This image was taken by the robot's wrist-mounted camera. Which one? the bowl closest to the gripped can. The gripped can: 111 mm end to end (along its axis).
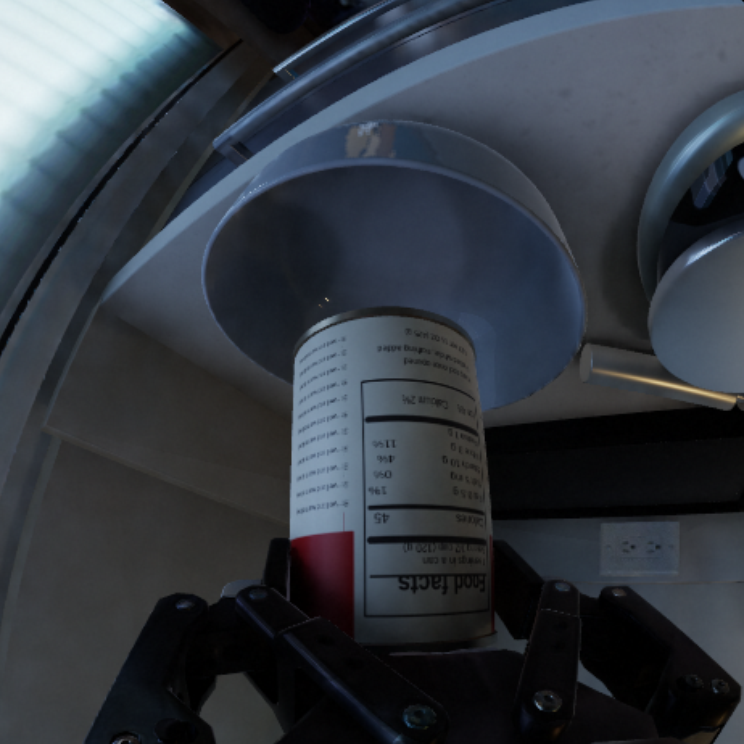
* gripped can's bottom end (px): (384, 360)
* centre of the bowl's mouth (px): (389, 326)
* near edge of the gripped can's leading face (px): (393, 306)
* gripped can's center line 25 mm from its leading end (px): (387, 415)
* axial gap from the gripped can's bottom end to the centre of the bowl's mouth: 24.6 mm
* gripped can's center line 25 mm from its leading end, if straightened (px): (376, 412)
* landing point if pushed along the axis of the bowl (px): (390, 316)
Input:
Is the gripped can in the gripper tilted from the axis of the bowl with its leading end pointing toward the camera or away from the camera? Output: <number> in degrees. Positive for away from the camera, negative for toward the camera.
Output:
-4
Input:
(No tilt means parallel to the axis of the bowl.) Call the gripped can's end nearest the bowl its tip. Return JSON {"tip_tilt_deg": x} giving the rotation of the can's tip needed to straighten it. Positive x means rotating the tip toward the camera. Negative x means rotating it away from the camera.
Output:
{"tip_tilt_deg": -4}
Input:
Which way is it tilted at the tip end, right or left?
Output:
left
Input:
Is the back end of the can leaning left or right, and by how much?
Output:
Right, 10°
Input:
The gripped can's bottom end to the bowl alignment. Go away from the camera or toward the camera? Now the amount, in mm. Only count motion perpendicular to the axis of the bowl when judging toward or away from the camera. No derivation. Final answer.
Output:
away, 7.4 mm
